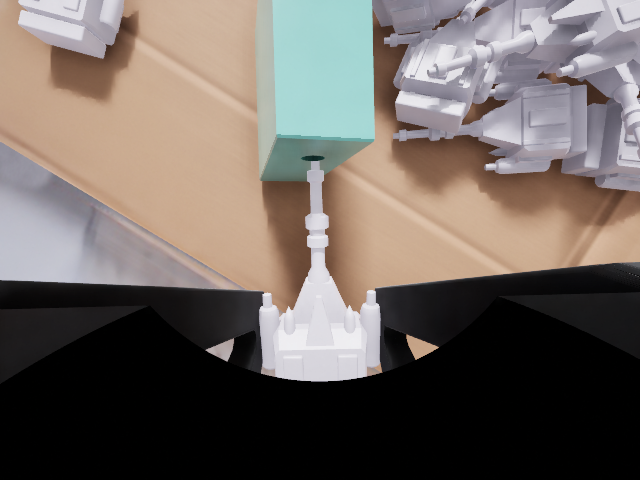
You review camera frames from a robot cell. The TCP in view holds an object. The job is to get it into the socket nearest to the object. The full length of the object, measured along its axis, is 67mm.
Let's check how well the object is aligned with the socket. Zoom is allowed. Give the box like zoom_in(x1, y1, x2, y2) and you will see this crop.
zoom_in(230, 100, 400, 270)
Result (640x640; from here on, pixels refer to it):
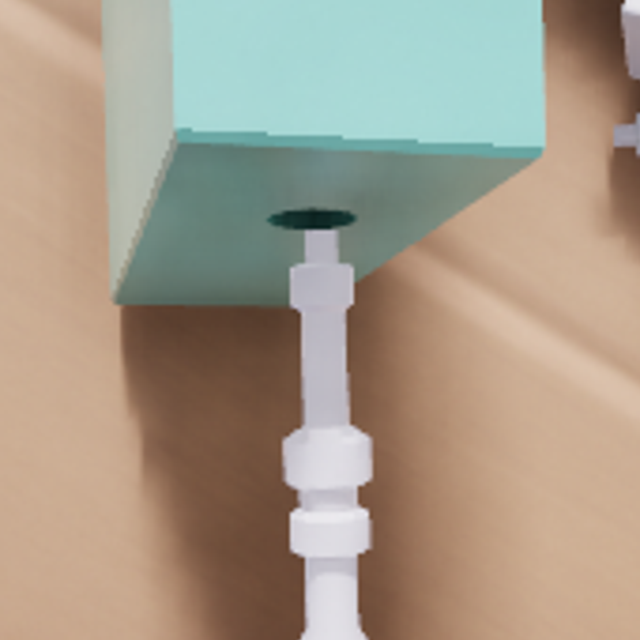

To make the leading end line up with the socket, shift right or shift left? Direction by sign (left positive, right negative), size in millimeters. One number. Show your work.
Leading end at (320, 230), socket at (312, 219)
Gap along the axis ≈ 2.0 mm
Pushed straight in, it lands at (319, 200)
Its miss has a component of 7.7 px right
Scale that way ≈ 14.03 px/mm
Offset = 7.7 / 14.03 = 0.5 mm
So: +0.5

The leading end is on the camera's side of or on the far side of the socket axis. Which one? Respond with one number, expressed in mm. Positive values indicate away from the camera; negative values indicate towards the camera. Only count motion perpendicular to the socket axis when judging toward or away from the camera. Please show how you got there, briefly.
Leading end at (320, 230), socket at (312, 219)
Gap along the axis ≈ 2.0 mm
Pushed straight in, it lands at (319, 200)
Its miss has a component of 18.8 px towards the camera
Scale that way ≈ 3.3 px/mm
Offset = 18.8 / 3.3 = 5.7 mm
So: -5.7

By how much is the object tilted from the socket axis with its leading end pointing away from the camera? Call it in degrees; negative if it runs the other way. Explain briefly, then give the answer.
If it were straight, the object would be seen about 78° from end-on
It's seen about 88° from end-on
Its tail end leans 88 - 78 = 10° away from the camera, so its leading end points towards the camera
So: -10

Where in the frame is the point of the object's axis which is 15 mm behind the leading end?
(327, 445)

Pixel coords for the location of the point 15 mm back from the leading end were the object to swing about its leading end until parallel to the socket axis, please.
(326, 448)

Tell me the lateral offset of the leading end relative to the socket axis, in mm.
5.7
